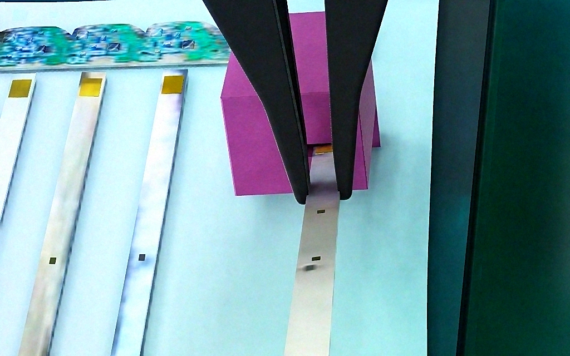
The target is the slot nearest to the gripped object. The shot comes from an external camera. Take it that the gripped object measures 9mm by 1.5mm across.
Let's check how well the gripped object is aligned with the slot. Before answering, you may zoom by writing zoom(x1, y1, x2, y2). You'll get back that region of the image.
zoom(260, 90, 390, 220)
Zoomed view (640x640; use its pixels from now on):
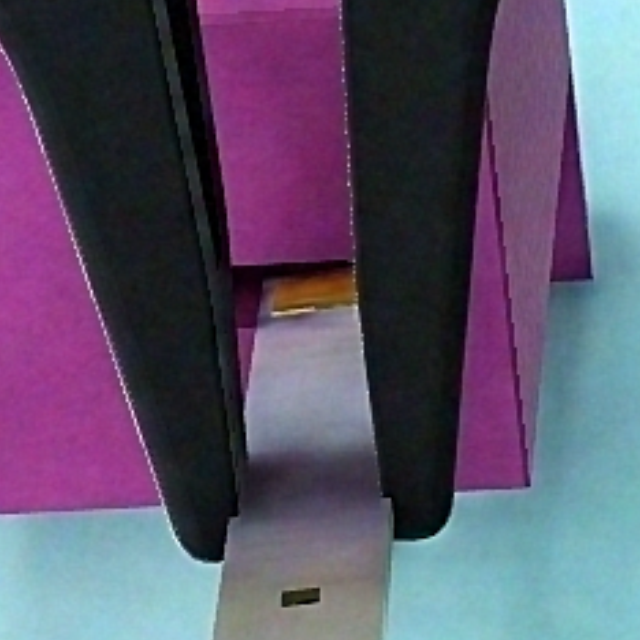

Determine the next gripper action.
Tilt the gripped object's back end 20° away from the camera, pivoting on its leading end. Turn it 3° clockwise, as seen from its back end. Shift the gripped object 3.9 mm left and 3.7 mm away from the camera. Then slide it straight in.

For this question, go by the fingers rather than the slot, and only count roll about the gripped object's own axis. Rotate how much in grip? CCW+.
-2°

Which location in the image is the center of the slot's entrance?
(271, 295)

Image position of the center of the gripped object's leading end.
(336, 278)

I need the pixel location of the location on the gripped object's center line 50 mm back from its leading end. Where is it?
(319, 443)

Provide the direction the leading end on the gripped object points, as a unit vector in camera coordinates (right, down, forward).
[0.04, -0.20, 0.98]

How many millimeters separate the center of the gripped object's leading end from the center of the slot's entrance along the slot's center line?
3.0 mm

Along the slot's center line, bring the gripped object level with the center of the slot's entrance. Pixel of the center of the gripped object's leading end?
(339, 253)
